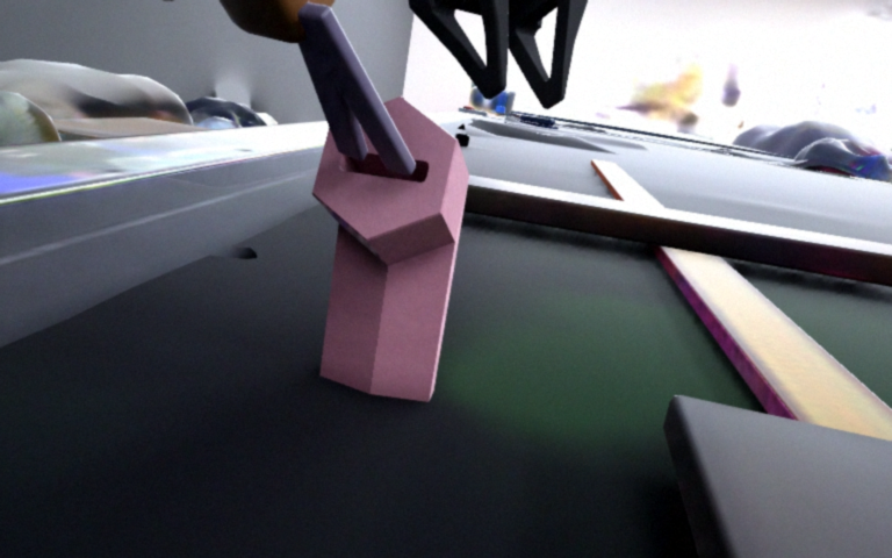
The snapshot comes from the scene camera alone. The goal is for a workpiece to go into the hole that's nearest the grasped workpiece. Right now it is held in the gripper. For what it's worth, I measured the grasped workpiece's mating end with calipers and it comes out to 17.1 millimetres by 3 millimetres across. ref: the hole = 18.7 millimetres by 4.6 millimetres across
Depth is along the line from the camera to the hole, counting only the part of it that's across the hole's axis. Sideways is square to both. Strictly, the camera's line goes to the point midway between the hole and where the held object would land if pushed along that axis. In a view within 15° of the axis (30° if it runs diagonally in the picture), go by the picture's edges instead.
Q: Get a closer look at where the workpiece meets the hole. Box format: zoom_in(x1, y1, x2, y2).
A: zoom_in(210, 0, 490, 280)
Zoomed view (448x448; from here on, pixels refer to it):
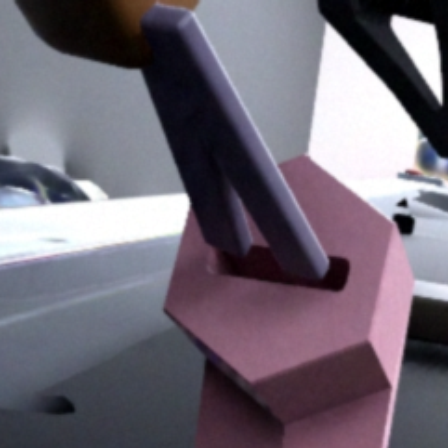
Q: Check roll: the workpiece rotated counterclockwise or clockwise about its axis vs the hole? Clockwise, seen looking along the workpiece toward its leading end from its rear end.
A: clockwise
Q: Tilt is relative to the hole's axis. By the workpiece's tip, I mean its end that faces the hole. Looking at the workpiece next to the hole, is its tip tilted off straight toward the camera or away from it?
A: Its tip is tilted off toward the camera.
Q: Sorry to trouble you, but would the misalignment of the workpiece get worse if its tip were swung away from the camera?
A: No
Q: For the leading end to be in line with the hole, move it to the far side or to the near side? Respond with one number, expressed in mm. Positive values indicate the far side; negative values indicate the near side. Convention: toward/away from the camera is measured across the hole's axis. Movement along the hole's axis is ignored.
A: 0.2
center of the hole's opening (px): (277, 265)
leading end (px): (270, 258)
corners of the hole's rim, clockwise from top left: (213, 239), (352, 258), (344, 292), (204, 272)
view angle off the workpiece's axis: 39 deg
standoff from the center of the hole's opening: 3.3 mm
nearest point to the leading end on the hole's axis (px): (271, 255)
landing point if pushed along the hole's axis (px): (276, 268)
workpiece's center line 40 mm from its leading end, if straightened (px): (169, 93)
